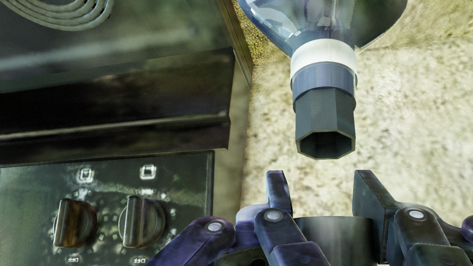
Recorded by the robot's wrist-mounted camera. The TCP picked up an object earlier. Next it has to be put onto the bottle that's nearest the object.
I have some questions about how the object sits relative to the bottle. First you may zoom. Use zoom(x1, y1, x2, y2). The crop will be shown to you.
zoom(250, 56, 460, 266)
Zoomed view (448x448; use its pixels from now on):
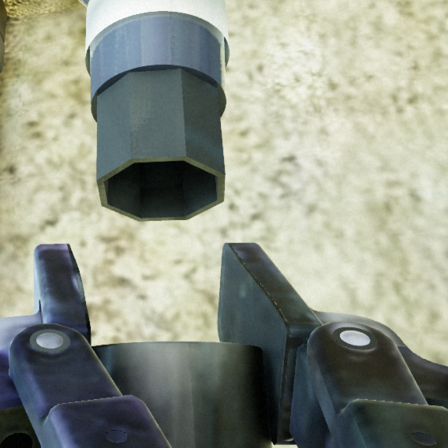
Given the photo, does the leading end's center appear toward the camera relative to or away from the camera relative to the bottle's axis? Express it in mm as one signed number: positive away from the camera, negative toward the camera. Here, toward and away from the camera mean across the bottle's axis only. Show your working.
Leading end at x=167, y=350, bottle at x=160, y=191
Gap along the axis ≈ 34.9 mm
Pushed straight on, it lands at x=160, y=182
Its miss has a component of 8.4 px toward the camera
Scale that way ≈ 2.57 px/mm
Offset = 8.4 / 2.57 = 3.3 mm
Answer: -3.3
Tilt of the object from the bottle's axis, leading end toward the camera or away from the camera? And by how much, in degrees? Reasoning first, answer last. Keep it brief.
If it were straight, the object would be seen about 70° from end-on
It's seen about 85° from end-on
Its back end leans 85 - 70 = 15° away from the camera, so its leading end points toward the camera
Answer: 15° toward
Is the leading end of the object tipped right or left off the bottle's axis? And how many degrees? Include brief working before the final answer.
Leading end at x=167, y=350
10 mm back along its center line: x=171, y=409
If it were straight, that would be at x=169, y=406
The difference has a component of 1.3 px right
At about 5.96 px/mm, that's 1.3 / 5.96 = 0.2 mm
Its back end leans asin(0.2 / 10) = 1° that way, so its leading end points left
Answer: 1° left
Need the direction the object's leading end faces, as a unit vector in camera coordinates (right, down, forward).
[0.01, -0.95, 0.31]
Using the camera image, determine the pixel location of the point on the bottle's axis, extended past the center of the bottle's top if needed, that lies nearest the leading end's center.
x=167, y=356
